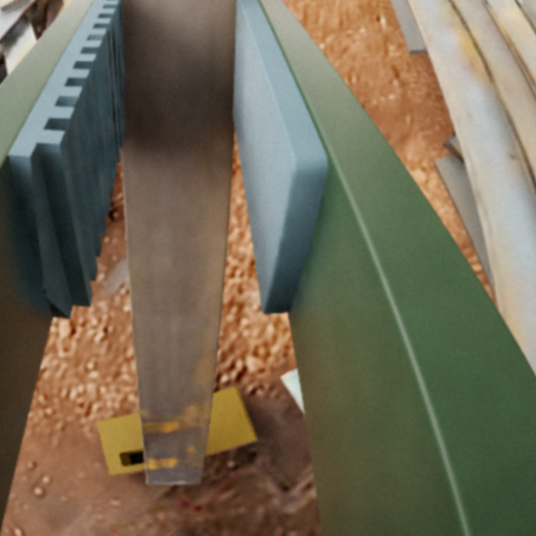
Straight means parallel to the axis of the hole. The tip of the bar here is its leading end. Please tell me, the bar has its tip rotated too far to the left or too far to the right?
Too far to the left.
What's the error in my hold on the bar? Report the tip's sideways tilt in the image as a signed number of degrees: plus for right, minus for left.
-9°
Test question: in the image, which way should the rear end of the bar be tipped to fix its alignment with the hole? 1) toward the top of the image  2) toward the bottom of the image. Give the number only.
2
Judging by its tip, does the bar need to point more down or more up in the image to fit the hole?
up
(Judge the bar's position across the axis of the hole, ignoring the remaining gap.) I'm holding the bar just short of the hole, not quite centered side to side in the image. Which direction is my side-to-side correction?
Leftward.
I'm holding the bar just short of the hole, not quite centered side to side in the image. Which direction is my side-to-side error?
Rightward.
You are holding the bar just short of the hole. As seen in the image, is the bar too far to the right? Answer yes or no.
Yes
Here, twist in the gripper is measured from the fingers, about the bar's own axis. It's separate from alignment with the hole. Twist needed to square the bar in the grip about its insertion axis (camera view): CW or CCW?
CW
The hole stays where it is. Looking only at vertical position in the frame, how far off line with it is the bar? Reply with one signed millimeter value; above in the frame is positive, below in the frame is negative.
-10.6 mm
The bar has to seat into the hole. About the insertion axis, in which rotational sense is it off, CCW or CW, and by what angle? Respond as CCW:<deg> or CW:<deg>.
CW:12
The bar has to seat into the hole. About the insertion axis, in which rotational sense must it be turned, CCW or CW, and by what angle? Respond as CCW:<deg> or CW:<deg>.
CCW:12
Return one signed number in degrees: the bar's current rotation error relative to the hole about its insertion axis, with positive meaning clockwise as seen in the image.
12
